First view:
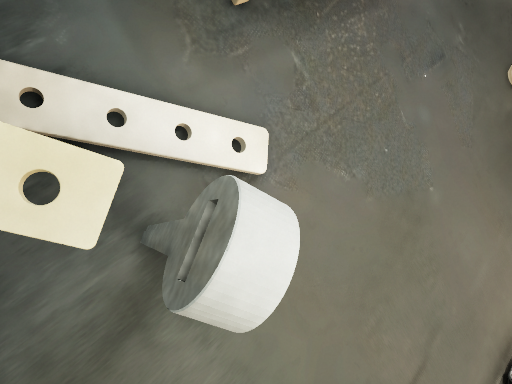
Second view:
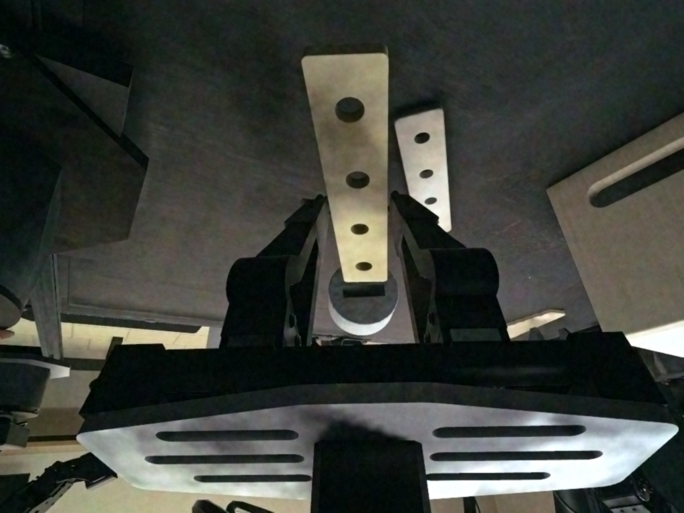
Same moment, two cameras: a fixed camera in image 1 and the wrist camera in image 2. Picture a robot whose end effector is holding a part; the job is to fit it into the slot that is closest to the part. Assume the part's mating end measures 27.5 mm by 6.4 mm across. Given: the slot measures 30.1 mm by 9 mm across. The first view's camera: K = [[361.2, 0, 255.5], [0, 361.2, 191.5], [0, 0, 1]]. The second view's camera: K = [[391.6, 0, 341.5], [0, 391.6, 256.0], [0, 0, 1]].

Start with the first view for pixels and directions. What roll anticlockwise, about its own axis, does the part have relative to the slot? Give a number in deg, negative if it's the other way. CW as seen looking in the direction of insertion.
-4
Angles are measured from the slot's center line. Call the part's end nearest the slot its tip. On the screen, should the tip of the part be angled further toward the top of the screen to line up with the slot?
No
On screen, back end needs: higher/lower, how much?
Higher, 8°
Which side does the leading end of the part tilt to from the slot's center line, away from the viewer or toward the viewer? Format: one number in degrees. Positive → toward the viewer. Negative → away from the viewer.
5
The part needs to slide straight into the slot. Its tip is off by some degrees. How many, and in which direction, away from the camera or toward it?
5 degrees, toward the camera.
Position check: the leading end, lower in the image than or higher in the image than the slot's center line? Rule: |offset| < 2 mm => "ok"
ok
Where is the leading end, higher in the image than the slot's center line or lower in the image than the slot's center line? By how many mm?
lower, 1 mm
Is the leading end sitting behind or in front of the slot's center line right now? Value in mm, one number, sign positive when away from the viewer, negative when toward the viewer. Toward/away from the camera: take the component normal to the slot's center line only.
-4
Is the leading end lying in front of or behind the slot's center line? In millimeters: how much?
in front, 4 mm
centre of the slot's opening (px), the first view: [197, 238]
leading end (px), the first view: [111, 205]
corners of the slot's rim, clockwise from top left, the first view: [208, 200], [218, 198], [185, 282], [176, 278]
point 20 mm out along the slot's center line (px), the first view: [144, 215]
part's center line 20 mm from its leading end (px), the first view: [38, 185]
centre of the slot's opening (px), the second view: [363, 290]
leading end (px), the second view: [365, 277]
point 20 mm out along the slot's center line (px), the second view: [366, 279]
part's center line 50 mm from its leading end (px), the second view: [362, 231]
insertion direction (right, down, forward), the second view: [-0.04, 0.46, 0.89]
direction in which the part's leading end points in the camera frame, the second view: [0.09, 0.55, 0.83]
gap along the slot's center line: 31 mm
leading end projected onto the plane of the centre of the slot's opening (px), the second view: [361, 296]
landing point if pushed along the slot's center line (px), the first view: [199, 244]
